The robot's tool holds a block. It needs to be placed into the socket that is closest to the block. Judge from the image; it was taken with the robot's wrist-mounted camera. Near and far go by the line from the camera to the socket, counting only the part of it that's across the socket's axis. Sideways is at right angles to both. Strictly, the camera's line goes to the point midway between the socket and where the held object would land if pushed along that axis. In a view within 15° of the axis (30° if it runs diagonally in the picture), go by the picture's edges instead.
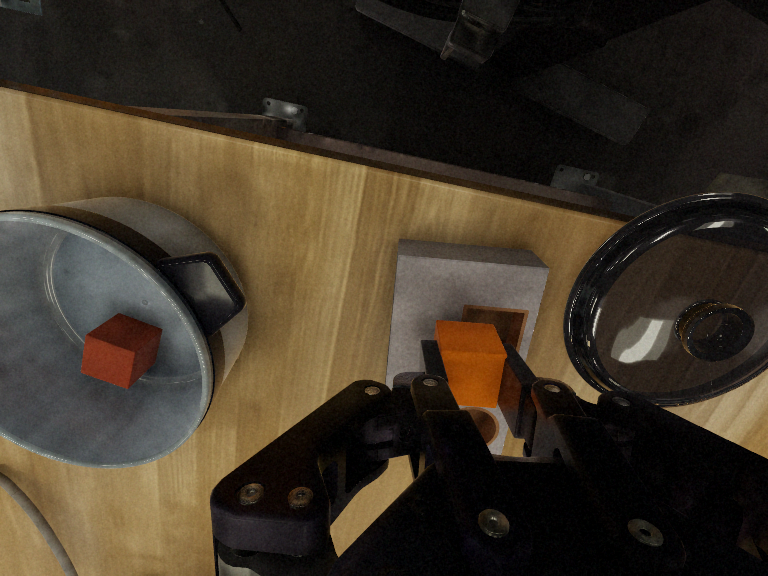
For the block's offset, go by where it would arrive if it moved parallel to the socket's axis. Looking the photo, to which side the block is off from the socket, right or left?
Left
